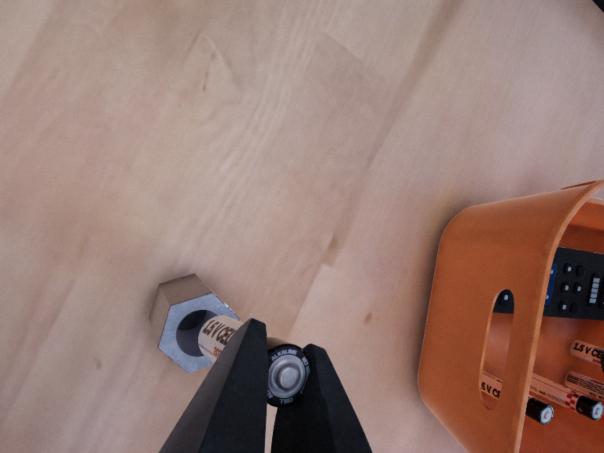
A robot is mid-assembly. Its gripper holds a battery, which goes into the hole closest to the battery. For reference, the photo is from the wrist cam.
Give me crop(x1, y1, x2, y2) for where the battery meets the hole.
crop(120, 220, 340, 440)
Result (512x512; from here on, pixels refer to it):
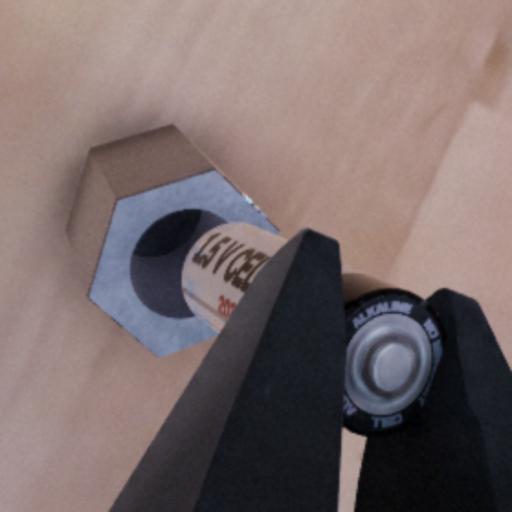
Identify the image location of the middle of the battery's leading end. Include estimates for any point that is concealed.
[231, 273]
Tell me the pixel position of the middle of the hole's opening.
[187, 263]
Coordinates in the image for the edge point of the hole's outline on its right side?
[242, 256]
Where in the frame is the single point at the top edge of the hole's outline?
[186, 209]
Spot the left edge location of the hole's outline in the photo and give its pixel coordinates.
[129, 271]
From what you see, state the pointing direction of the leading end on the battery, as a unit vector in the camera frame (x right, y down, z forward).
[-0.47, 0.04, 0.88]
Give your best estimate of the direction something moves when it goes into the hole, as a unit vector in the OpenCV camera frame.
[-0.40, -0.10, 0.91]
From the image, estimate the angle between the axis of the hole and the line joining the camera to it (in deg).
22°
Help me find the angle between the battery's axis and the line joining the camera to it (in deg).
21°
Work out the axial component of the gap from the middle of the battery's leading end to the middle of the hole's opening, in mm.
16.2 mm
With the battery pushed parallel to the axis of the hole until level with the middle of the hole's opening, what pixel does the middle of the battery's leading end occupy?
[206, 239]
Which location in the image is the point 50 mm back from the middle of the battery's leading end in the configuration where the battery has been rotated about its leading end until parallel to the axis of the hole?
[354, 444]
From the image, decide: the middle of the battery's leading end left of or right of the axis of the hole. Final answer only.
right
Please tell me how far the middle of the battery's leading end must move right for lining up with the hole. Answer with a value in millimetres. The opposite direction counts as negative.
-2.9
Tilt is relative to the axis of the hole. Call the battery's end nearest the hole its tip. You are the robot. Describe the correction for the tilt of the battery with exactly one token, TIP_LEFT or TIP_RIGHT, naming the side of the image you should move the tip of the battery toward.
TIP_RIGHT
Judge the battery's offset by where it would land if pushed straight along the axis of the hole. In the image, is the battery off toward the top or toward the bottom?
Top
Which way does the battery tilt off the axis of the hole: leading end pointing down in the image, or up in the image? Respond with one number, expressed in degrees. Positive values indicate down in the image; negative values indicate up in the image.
8
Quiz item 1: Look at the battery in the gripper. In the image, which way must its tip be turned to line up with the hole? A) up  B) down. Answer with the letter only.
A
